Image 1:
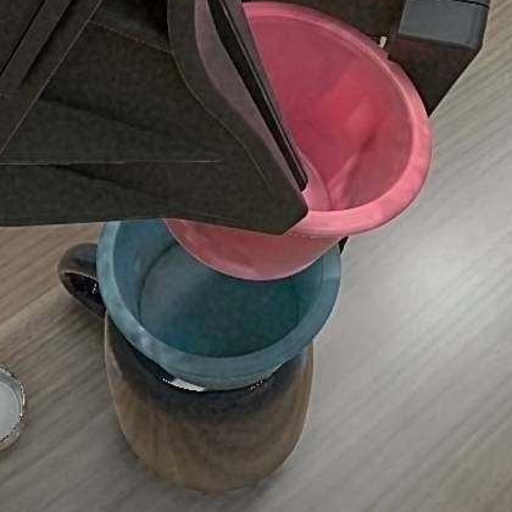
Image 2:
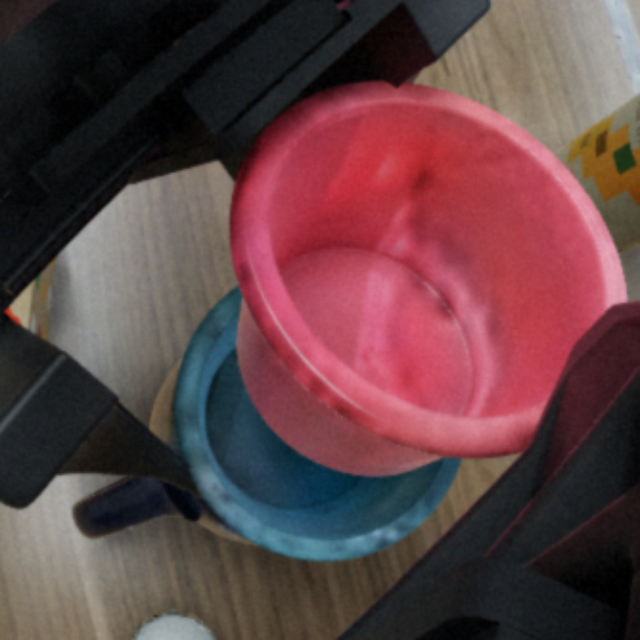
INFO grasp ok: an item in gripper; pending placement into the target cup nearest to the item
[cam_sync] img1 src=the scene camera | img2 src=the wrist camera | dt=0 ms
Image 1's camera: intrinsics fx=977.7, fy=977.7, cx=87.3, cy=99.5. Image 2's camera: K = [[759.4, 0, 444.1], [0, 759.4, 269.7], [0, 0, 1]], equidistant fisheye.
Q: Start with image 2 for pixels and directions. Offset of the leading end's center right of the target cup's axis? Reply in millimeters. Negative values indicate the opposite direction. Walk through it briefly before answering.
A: Leading end at (360, 355), target cup at (329, 409)
Gap along the axis ≈ 30.9 mm
Pushed straight in, it lands at (325, 371)
Its miss has a component of 4.5 px left
Scale that way ≈ 3.92 px/mm
Offset = 4.5 / 3.92 = 1.1 mm
So: -1.1
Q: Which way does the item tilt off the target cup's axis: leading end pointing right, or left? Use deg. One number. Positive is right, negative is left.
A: -3
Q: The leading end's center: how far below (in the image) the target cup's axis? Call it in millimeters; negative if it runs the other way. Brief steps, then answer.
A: Leading end at (360, 355), target cup at (329, 409)
Gap along the axis ≈ 30.9 mm
Pushed straight in, it lands at (325, 371)
Its miss has a component of 37.8 px up in the image
Scale that way ≈ 4.01 px/mm
Offset = 37.8 / 4.01 = 9.4 mm
So: -9.4
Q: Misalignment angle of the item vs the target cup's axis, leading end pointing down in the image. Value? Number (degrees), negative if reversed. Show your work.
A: Leading end at (360, 355)
30 mm back along its center line: (413, 288)
If it were straight, that would be at (408, 334)
The difference has a component of 48.0 px up in the image
At about 5.59 px/mm, that's 48.0 / 5.59 = 8.6 mm
Its back end leans asin(8.6 / 30) = 17° that way, so its leading end points down in the image
So: 17
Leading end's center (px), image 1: (243, 197)
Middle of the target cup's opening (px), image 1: (216, 255)
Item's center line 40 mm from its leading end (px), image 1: (290, 119)
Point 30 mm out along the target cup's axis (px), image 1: (215, 214)
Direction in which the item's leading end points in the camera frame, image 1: [-0.17, 0.58, 0.80]
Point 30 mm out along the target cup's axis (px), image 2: (363, 401)
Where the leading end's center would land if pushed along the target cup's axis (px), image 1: (242, 241)
